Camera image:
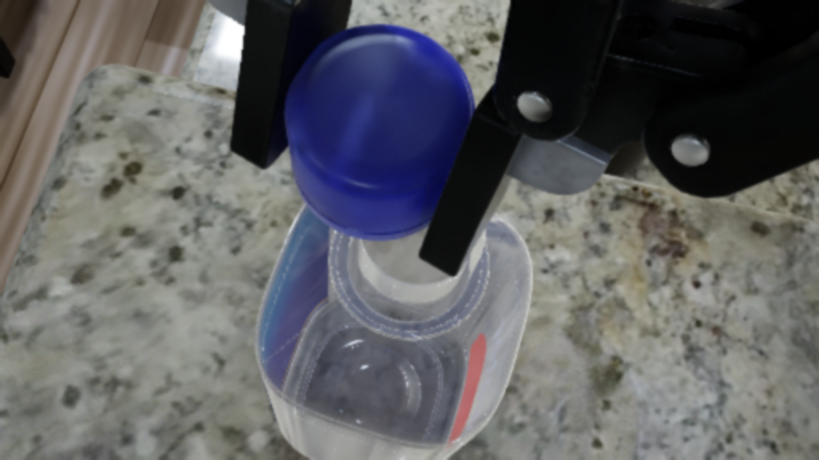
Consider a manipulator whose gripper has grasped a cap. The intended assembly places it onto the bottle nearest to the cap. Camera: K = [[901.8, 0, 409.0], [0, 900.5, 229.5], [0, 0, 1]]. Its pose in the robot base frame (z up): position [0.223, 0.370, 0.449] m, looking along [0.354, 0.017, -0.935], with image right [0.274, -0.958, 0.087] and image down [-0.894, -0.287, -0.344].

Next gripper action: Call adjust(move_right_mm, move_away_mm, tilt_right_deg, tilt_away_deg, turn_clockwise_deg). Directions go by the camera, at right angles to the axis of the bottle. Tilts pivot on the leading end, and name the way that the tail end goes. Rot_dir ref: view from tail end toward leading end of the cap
adjust(9.7, -7.6, 2, 3, 0)
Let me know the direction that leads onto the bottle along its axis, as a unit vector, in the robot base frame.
[0.00, 0.00, -1.00]
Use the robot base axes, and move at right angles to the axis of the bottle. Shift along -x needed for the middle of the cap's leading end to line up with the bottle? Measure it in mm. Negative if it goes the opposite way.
7
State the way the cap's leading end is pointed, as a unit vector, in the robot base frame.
[0.06, -0.02, -1.00]
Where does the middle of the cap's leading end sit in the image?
(378, 159)
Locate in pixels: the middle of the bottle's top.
(418, 228)
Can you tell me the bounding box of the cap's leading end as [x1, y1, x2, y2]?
[292, 81, 464, 241]
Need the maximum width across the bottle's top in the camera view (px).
136
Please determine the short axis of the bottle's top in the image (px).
126
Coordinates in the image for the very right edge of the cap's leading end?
(462, 175)
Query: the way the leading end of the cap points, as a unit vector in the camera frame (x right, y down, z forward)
[-0.05, 0.30, 0.95]
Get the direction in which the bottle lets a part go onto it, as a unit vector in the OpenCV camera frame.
[-0.09, 0.34, 0.94]
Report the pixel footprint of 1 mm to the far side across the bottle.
5.0
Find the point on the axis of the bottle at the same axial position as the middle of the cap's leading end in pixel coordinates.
(424, 208)
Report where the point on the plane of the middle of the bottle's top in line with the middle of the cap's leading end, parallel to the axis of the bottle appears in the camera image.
(375, 181)
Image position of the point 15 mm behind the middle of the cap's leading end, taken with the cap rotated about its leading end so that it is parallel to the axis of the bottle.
(383, 120)
